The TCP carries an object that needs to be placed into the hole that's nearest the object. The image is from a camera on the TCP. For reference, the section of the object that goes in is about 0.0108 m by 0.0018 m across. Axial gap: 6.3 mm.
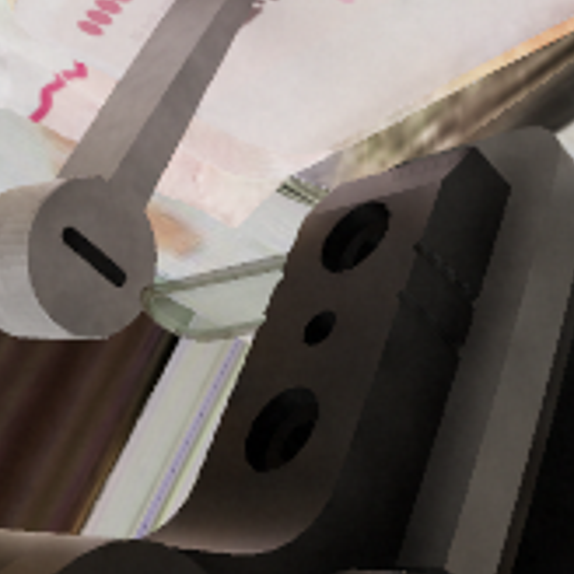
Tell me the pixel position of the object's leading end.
(156, 318)

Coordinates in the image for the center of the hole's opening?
(94, 257)

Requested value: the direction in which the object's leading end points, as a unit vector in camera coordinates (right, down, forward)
[-0.72, 0.11, 0.69]

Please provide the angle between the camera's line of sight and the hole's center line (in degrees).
36°

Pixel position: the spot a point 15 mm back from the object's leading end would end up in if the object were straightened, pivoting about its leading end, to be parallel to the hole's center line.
(240, 319)

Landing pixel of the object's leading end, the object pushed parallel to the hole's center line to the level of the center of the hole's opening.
(125, 318)

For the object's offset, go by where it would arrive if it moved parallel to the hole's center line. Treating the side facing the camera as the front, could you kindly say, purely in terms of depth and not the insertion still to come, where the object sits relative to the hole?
Behind it

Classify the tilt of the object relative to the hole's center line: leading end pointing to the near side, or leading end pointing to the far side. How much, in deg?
far side, 2°

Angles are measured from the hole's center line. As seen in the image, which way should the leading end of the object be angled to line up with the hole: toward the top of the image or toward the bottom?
top

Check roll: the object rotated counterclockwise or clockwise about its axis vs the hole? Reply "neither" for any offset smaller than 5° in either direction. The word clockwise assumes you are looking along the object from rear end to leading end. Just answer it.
neither

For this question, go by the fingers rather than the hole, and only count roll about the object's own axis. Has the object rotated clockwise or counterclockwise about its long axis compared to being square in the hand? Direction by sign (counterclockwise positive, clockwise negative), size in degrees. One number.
-2

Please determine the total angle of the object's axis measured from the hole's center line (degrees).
9°
